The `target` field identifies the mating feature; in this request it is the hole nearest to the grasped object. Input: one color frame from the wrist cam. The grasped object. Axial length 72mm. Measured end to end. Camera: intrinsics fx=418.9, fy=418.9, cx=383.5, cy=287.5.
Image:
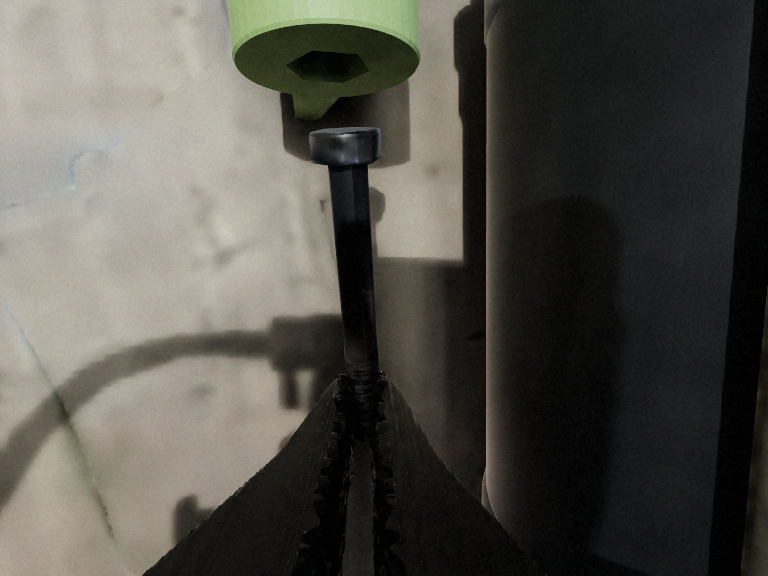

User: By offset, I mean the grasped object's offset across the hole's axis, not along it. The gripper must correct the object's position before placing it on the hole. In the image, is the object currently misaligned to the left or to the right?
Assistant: To the right
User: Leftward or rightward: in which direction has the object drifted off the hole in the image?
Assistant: Rightward
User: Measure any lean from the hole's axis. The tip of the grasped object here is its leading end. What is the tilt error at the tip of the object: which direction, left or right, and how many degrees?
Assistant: Left, 1.7°
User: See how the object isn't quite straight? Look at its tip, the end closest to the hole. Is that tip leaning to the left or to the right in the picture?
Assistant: Left
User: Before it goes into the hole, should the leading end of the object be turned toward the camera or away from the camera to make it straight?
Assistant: away
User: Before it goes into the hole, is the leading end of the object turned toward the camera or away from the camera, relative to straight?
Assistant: toward
